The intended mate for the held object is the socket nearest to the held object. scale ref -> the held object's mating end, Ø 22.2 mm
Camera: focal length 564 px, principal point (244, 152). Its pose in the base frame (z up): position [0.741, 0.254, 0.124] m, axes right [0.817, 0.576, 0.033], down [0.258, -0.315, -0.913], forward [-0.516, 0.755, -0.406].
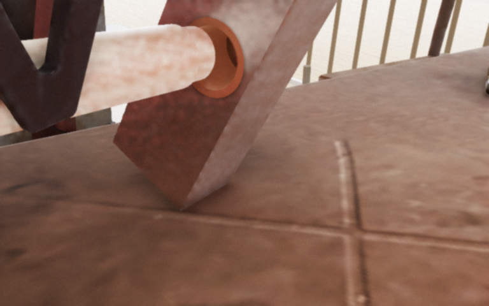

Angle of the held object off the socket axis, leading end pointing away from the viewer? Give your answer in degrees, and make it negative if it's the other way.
-2
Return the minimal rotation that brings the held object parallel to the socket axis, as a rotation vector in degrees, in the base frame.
[3, 0, 3]
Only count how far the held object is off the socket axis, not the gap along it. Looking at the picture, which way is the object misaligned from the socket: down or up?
Up
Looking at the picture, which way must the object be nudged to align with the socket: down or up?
Down
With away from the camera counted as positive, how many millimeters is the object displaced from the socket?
-1 mm
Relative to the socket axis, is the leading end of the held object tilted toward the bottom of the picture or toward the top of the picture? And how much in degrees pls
Down, 4°
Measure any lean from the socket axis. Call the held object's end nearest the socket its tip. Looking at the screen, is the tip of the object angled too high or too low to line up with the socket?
Too low
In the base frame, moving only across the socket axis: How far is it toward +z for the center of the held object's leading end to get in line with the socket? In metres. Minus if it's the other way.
-0.004
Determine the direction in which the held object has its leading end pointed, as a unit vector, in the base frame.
[0.06, 1.00, -0.04]
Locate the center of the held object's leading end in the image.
(196, 53)
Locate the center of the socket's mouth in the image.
(210, 58)
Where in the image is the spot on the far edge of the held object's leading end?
(178, 58)
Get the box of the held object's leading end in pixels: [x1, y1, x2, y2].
[177, 26, 216, 79]
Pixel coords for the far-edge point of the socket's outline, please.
(187, 65)
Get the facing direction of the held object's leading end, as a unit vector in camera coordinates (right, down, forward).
[0.62, -0.26, 0.74]
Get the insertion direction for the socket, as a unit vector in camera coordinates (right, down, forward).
[0.58, -0.31, 0.75]
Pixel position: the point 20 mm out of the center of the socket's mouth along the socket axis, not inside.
(174, 69)
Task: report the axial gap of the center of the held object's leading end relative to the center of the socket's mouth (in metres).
0.008 m
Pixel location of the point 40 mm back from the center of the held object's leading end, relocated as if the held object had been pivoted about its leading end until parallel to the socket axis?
(111, 77)
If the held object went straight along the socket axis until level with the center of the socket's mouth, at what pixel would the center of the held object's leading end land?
(210, 49)
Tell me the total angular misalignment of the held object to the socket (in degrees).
4°
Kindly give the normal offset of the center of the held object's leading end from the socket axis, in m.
0.004 m
